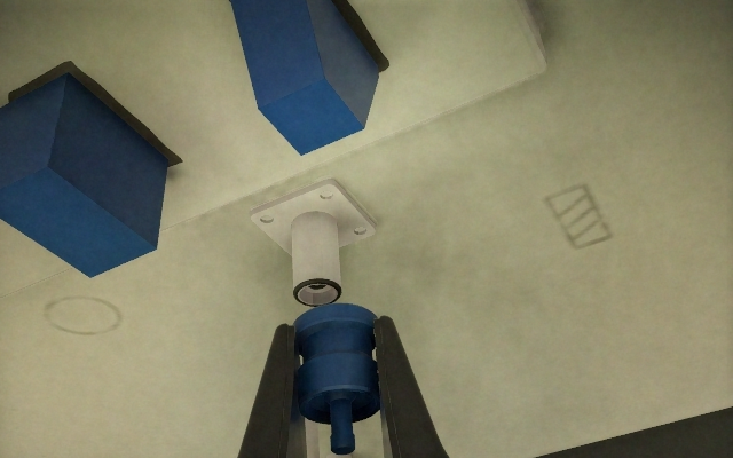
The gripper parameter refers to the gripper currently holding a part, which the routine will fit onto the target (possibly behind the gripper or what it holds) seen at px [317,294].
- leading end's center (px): [335, 324]
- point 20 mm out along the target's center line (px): [322, 401]
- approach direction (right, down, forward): [-0.07, -0.80, 0.60]
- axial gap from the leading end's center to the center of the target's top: 6.4 mm
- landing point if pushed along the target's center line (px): [333, 292]
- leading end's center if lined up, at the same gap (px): [319, 327]
